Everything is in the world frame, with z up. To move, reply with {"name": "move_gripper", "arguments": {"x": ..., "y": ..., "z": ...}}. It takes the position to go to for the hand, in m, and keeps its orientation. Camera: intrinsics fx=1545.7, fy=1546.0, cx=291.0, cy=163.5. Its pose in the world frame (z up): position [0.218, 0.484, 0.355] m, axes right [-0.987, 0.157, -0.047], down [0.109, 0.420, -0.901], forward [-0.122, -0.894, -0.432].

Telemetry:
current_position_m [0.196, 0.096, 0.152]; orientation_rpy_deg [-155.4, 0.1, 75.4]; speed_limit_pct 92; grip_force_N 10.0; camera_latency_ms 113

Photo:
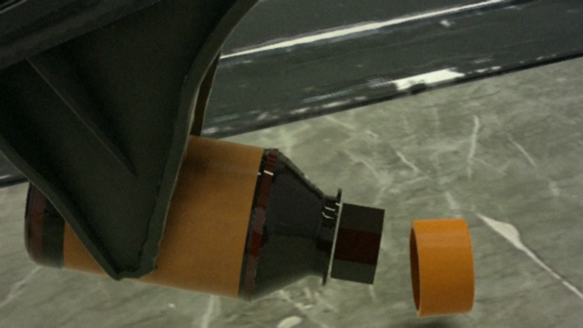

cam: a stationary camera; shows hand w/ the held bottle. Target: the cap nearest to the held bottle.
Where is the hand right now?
[0.196, 0.096, 0.152]
